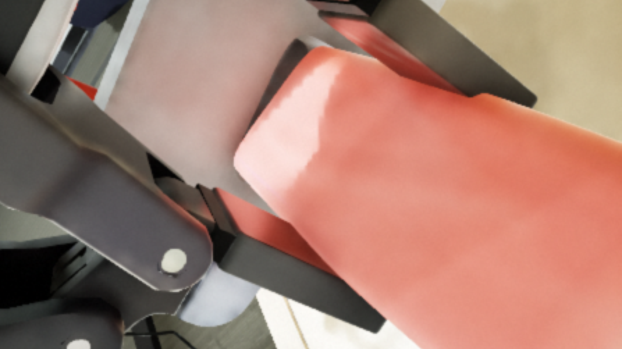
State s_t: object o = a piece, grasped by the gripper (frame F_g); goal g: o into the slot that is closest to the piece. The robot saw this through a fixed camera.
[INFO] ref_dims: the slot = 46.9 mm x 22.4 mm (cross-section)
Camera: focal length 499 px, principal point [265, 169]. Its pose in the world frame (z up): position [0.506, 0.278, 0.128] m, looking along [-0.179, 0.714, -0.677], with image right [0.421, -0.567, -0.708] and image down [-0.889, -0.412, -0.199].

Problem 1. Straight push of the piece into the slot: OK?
Not yet. Turn the piece 12° counterclockwise, as seen from its tail end. Then guide it straight in.
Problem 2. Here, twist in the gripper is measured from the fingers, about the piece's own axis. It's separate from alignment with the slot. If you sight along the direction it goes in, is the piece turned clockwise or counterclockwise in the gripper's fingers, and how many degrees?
Clockwise, 6 degrees
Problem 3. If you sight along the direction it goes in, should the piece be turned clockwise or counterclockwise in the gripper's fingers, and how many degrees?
Counterclockwise, 6 degrees
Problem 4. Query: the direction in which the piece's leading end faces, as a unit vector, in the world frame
[-0.02, 0.95, -0.31]
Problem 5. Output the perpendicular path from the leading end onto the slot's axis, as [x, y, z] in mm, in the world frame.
[-0.1, 0.0, -0.1]
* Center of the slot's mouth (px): [291, 117]
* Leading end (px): [294, 119]
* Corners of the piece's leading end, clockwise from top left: [316, 36], [361, 77], [274, 195], [224, 163]
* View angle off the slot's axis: 26°
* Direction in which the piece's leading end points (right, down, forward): [-0.33, -0.32, 0.89]
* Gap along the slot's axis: 3 mm
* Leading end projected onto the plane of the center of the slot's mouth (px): [290, 117]
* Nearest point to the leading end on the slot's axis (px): [294, 119]
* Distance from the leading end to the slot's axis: 0 mm
